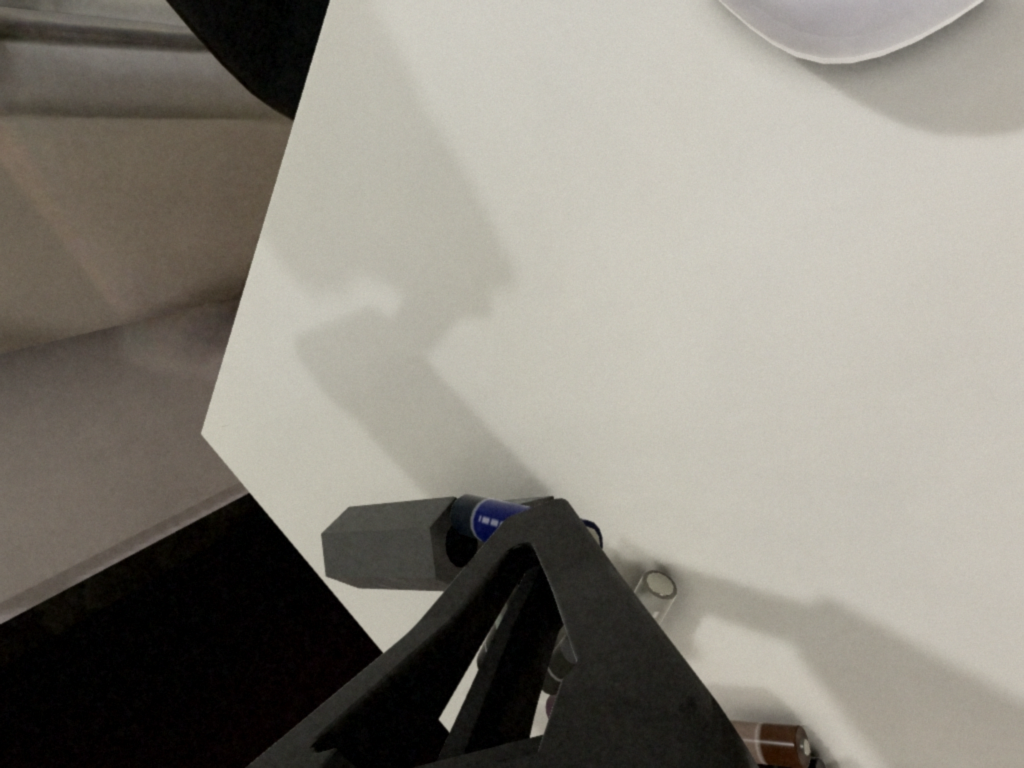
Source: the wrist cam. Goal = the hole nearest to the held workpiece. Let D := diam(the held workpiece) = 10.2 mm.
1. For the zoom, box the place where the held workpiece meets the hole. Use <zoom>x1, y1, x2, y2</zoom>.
<zoom>380, 420, 570, 610</zoom>
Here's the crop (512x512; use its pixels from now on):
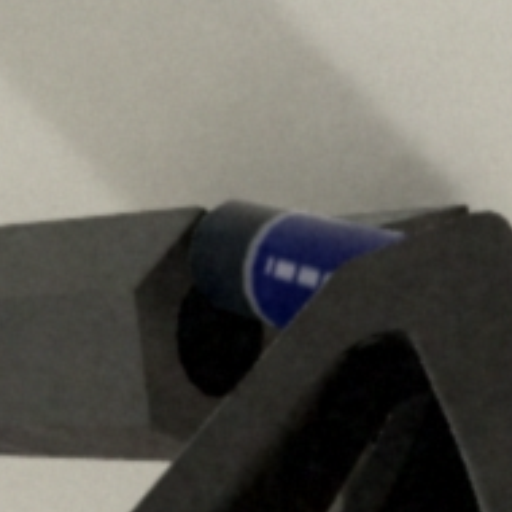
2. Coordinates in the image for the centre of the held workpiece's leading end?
(229, 251)
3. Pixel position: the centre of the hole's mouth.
(220, 333)
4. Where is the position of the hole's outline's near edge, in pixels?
(176, 337)
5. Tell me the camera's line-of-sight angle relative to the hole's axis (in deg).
46 deg
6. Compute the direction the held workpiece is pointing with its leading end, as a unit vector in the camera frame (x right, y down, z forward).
[-0.59, 0.02, 0.81]
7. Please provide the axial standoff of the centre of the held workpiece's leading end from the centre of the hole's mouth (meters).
0.0032 m
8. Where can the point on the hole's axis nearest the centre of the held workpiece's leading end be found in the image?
(245, 333)
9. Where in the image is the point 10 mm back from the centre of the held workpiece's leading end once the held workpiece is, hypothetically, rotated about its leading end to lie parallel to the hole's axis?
(309, 245)
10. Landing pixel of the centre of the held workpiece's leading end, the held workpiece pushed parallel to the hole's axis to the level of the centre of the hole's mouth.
(205, 253)
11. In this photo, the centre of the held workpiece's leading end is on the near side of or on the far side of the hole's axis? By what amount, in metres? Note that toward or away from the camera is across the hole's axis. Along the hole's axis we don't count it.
near side, 0.0017 m
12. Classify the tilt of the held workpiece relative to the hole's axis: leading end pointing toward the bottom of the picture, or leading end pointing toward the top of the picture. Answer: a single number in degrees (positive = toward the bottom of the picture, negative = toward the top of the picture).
-11
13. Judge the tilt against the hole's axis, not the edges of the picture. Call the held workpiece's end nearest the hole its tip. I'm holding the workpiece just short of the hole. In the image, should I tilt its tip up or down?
Down
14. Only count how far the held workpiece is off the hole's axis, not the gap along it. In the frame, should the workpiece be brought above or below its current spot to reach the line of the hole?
Below
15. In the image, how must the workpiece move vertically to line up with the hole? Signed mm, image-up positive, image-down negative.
-7.5 mm
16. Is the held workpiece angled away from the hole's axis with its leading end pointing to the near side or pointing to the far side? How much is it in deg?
far side, 14 deg
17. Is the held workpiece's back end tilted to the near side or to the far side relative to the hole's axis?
near side
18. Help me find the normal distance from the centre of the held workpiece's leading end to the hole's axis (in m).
0.0077 m
